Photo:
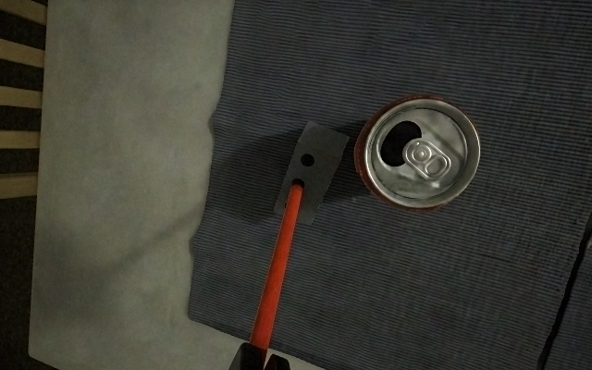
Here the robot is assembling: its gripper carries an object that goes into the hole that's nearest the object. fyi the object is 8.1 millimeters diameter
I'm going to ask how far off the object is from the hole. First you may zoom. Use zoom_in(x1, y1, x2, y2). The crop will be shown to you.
zoom_in(240, 130, 340, 230)
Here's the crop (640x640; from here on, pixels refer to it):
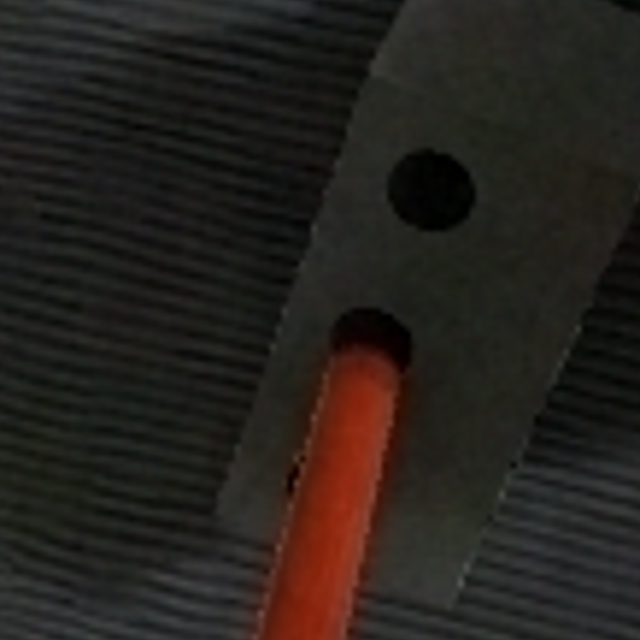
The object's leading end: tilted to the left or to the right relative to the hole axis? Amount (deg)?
left, 5°
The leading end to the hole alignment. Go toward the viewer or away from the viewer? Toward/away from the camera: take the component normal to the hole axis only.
away
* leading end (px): (364, 372)
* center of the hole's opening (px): (371, 344)
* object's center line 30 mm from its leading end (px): (320, 551)
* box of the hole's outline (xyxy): [329, 307, 413, 380]
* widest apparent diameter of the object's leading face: 74 px
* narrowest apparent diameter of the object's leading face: 59 px
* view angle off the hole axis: 35°
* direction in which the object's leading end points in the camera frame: [0.14, -0.57, 0.81]
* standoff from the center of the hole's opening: 9.6 mm
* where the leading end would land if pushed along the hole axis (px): (382, 327)
